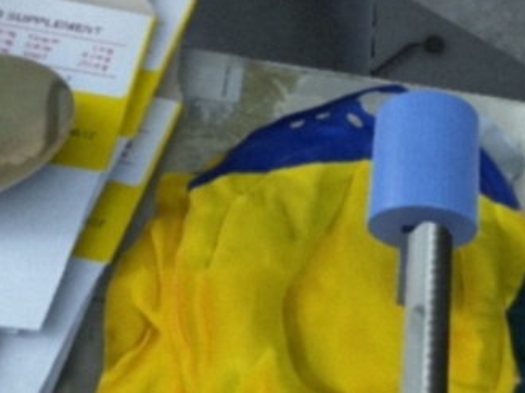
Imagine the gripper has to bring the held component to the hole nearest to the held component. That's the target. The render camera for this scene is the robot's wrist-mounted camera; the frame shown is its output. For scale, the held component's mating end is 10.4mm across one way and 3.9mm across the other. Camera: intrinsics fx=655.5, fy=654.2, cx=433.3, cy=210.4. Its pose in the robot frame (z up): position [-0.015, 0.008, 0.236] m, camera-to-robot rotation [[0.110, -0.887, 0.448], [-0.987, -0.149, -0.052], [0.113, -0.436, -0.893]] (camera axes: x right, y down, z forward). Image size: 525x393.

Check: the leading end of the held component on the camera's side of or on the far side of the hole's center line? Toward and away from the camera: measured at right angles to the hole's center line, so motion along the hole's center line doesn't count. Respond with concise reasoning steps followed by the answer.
Leading end at x=431, y=225, hole at x=422, y=230
Gap along the axis ≈ 2.2 mm
Pushed straight in, it lands at x=431, y=218
Its miss has a component of 12.7 px towards the camera
Scale that way ≈ 1.62 px/mm
Offset = 12.7 / 1.62 = 7.8 mm
So: Camera's side

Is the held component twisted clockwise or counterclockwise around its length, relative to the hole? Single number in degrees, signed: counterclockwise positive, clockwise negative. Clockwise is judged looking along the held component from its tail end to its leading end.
-15

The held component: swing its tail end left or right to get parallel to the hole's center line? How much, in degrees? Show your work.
Leading end at x=431, y=225
30 mm back along its center line: x=426, y=343
If it were straight, that would be at x=426, y=341
The difference has a component of 0.0 px right
At about 4.25 px/mm, that's 0.0 / 4.25 = 0.0 mm
Its tail end leans asin(0.0 / 30) = 0° that way
So: 0 degrees

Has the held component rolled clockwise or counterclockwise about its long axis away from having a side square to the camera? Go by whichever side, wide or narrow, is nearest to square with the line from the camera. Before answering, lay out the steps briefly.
Across its leading end, its midline runs from x=416, y=223 to x=446, y=228
Square to the camera, that would run from x=415, y=225 to x=447, y=226
So it's rolled about 20° clockwise
So: Clockwise

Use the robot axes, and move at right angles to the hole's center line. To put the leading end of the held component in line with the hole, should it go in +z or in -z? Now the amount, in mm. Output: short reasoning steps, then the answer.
Move right ≈ -2.3 mm, along [0.07, -0.99, 0.08]
Move away from the camera ≈ 7.9 mm, along [0.01, -0.08, -1.00]
z: -2.3 × 0.08 + 7.9 × -1.0 = -8.1 mm
So: -z, 8.1 mm

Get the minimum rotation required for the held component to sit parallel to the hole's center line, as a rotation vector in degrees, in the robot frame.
[0, 3, 0]

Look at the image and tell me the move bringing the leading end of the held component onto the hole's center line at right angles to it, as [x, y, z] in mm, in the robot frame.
[-0.1, 1.6, -8.0]

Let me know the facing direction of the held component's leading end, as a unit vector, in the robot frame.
[1.00, 0.08, 0.05]

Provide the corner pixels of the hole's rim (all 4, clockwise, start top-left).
x=402, y=225, x=444, y=228, x=441, y=235, x=400, y=232

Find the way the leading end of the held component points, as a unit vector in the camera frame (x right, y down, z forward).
[0.04, -0.92, 0.40]
